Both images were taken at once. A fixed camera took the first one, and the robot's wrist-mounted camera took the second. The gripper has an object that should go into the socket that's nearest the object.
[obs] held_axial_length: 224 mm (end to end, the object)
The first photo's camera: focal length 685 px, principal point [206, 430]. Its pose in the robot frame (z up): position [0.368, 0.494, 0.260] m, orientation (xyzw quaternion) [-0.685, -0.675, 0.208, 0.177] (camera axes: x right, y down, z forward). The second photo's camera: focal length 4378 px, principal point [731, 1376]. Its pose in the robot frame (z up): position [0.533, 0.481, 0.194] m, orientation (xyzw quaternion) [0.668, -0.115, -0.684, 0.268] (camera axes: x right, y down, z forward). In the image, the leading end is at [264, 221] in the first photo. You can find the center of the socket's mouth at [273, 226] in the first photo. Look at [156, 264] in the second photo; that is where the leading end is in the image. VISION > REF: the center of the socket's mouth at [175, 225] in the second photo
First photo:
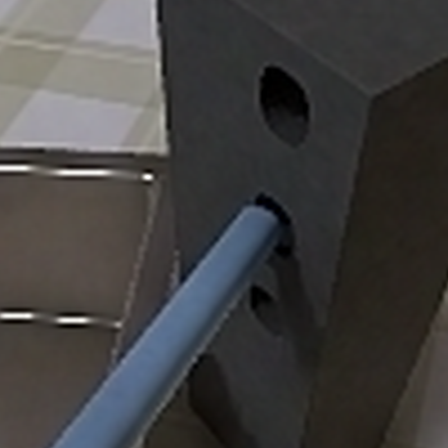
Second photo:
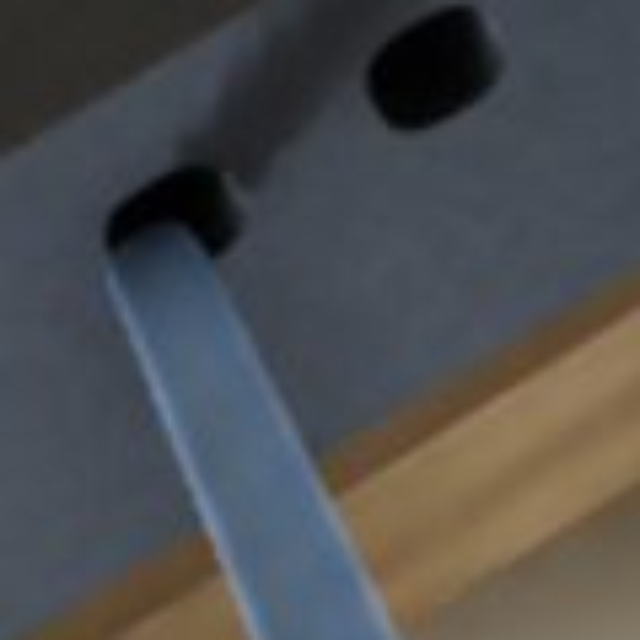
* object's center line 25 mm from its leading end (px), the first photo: [144, 381]
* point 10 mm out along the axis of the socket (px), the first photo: [204, 266]
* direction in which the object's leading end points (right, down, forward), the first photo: [0.50, -0.75, 0.44]
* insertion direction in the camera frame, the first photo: [0.80, -0.53, 0.28]
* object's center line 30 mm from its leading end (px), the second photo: [281, 543]
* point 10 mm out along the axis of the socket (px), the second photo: [254, 365]
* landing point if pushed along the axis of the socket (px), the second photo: [144, 242]
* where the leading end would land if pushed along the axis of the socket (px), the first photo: [275, 215]
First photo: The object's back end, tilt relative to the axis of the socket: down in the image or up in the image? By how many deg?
down, 17.3 degrees
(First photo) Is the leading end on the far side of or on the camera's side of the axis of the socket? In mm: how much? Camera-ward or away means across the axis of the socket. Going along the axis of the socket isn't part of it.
camera's side, 1.5 mm
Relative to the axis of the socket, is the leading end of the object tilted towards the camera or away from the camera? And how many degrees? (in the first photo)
away, 16.1 degrees
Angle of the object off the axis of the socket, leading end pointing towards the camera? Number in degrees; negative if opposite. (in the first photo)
-16.1
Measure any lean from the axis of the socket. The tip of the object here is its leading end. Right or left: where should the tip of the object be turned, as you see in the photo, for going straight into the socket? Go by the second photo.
left
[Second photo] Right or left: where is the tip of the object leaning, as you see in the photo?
right
